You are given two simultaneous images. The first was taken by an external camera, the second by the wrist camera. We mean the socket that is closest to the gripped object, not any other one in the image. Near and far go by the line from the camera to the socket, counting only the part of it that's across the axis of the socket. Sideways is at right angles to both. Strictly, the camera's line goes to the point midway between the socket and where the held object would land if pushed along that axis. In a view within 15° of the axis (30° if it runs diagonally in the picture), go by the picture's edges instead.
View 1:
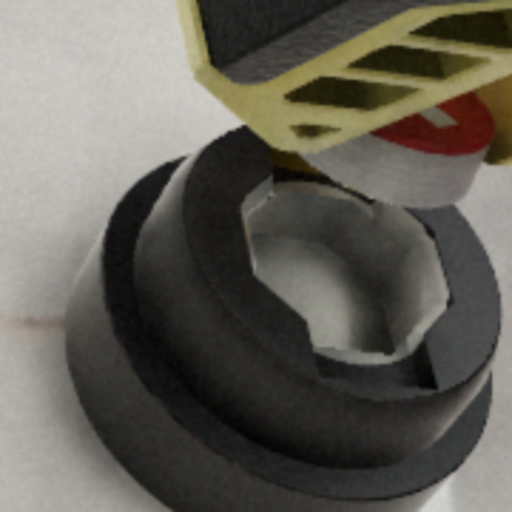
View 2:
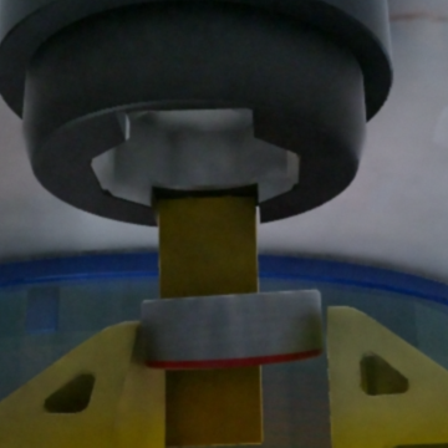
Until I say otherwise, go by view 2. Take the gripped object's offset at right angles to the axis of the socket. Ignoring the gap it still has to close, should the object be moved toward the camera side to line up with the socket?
Yes
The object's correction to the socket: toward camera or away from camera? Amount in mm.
Toward camera, 2.6 mm.
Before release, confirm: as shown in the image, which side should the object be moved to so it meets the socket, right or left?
Left
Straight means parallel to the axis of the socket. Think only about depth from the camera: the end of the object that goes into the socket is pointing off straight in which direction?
Toward the camera
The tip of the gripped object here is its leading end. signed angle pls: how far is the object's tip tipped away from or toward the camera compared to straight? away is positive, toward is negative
-16°
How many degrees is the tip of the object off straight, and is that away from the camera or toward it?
16°, toward the camera
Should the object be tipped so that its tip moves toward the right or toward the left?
Its tip should move toward the right.
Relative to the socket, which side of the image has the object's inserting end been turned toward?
Left
